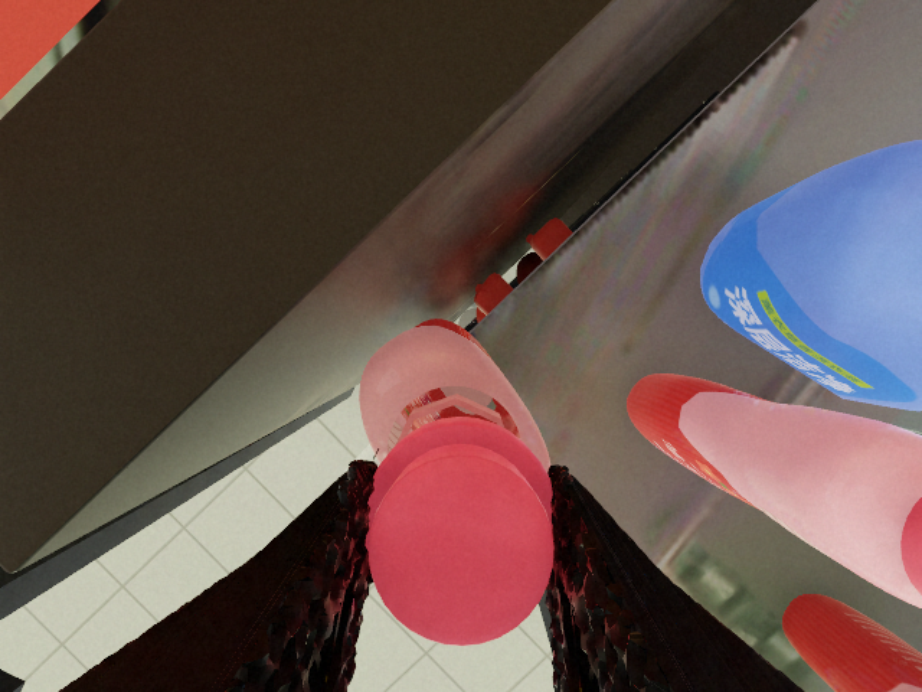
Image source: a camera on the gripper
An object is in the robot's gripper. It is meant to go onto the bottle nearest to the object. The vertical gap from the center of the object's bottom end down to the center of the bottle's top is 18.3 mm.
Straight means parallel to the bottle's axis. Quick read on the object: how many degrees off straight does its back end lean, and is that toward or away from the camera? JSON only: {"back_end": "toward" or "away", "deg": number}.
{"back_end": "toward", "deg": 7}

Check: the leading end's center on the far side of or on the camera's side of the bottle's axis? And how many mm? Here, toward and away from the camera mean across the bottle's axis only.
Far side, 4.2 mm

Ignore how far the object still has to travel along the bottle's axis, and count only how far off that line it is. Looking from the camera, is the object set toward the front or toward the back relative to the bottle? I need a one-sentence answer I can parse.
It is set toward the back.

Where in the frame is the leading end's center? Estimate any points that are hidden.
(461, 507)

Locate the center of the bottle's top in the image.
(453, 462)

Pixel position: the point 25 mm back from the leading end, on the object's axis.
(461, 546)

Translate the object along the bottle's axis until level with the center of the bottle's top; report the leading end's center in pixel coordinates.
(461, 479)
